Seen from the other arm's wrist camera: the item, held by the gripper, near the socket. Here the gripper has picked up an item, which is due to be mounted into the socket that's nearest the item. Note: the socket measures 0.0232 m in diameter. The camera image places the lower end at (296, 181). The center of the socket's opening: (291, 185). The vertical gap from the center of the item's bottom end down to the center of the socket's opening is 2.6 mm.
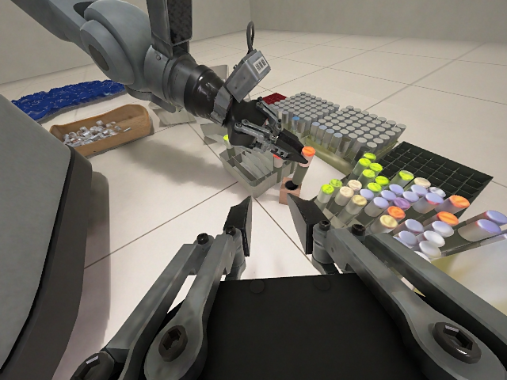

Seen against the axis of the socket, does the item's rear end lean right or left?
right
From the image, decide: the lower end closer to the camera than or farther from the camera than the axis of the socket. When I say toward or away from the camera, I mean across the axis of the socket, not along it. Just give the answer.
farther
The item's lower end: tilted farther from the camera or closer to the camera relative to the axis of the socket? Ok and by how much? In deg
farther, 1.8°
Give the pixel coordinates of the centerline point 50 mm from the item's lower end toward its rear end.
(303, 163)
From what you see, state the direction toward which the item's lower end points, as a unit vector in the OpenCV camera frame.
[0.00, 0.56, 0.83]
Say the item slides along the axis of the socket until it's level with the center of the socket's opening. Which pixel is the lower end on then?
(296, 182)
